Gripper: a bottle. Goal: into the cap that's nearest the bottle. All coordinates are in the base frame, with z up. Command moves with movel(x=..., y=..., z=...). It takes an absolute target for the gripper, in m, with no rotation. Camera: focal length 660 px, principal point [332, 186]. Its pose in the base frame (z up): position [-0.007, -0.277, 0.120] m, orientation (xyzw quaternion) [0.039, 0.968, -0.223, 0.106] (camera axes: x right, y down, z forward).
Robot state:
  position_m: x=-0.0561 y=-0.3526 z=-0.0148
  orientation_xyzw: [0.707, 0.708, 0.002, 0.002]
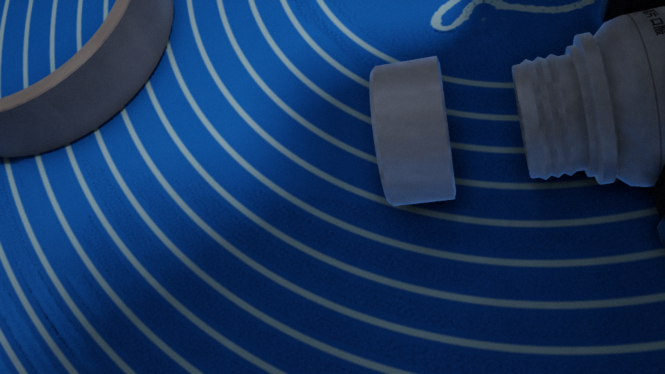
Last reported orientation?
[0.707, 0.708, 0.002, 0.002]
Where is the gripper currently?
x=-0.0561 y=-0.3526 z=-0.0148
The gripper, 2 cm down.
movel(x=-0.0561, y=-0.3526, z=-0.0348)
